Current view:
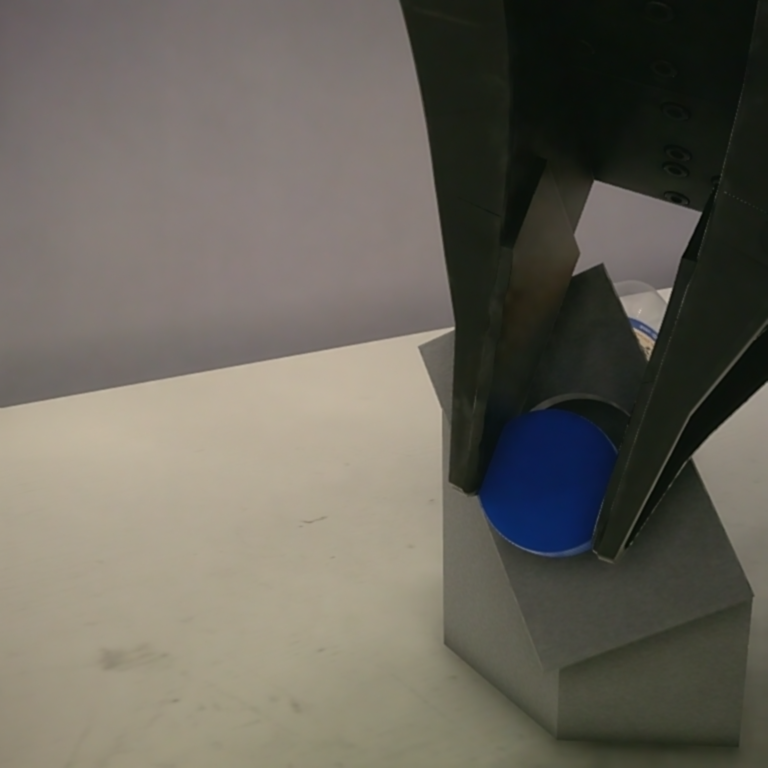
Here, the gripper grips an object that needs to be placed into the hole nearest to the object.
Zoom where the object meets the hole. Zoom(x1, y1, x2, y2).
zoom(390, 320, 730, 660)
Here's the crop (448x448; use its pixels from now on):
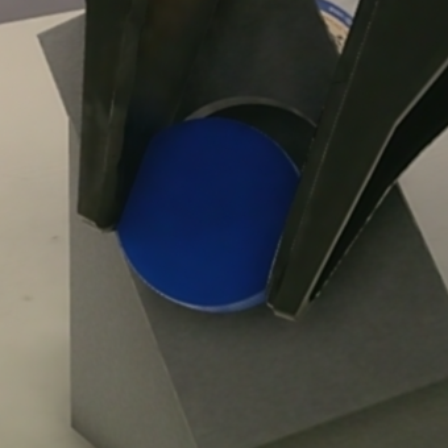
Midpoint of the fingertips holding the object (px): (177, 263)
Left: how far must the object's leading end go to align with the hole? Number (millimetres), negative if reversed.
-3.0
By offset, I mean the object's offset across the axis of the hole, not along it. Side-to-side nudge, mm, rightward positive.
3.0 mm
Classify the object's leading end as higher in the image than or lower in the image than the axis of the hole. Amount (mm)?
Lower, 6.2 mm
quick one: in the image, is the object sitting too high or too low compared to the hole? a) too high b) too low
b
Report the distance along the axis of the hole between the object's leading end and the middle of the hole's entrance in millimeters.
Can't tell exactly from nearly end-on: about 0 to 18 mm. A side view would help.
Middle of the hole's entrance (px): (245, 189)
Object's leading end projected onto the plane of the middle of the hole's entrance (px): (229, 225)
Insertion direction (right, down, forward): [0.31, 0.19, 0.93]
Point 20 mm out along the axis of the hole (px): (228, 175)
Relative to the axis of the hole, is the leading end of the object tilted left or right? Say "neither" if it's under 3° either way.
neither
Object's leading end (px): (218, 218)
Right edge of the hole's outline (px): (343, 186)
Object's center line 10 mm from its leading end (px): (208, 211)
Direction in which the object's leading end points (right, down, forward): [0.31, 0.21, 0.93]
